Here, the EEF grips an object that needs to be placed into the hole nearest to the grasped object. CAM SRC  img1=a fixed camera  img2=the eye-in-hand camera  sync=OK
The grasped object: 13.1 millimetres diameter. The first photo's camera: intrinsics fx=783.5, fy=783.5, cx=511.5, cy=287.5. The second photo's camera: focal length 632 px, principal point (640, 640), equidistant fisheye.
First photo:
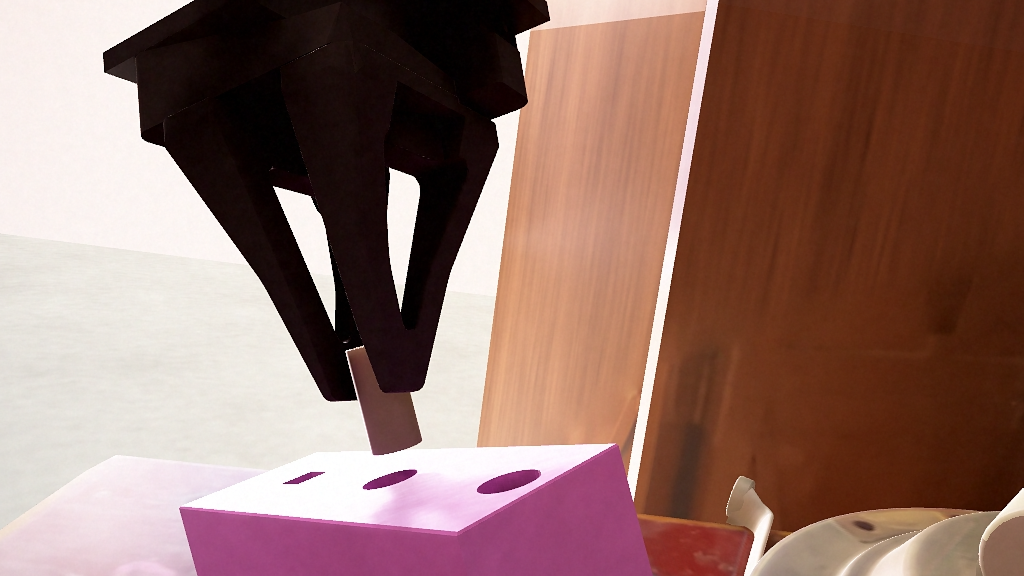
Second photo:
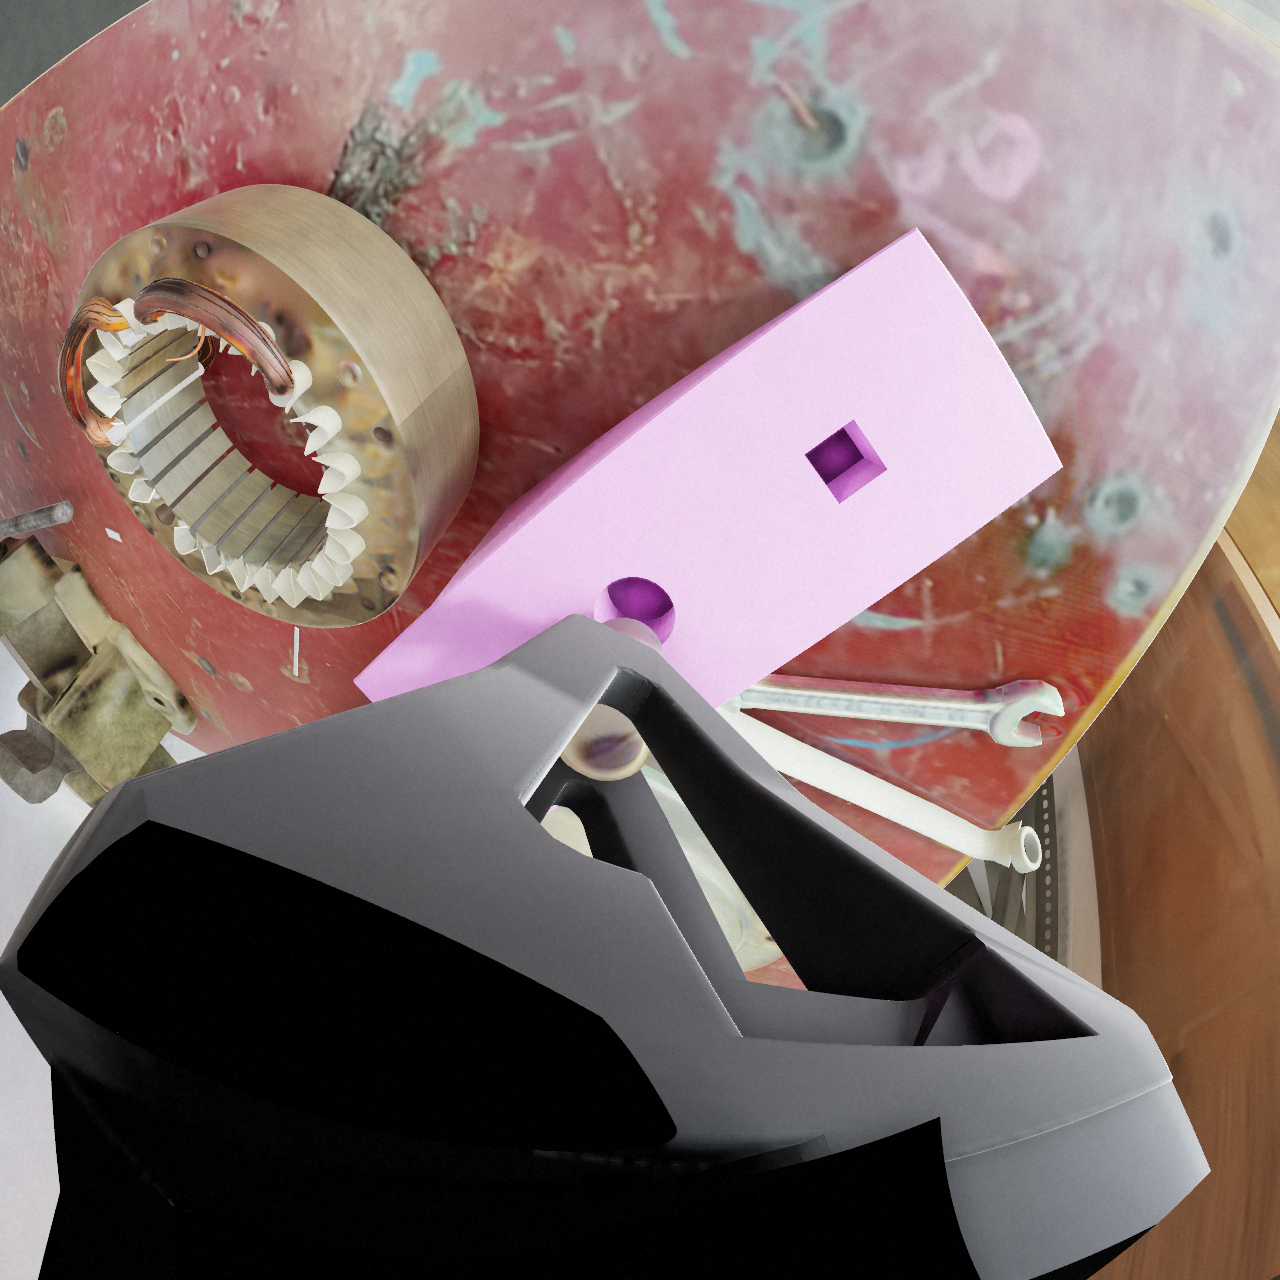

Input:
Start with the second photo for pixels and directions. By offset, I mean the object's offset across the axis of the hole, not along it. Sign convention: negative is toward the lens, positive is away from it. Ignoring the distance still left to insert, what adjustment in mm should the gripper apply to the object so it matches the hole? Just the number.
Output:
-4.0
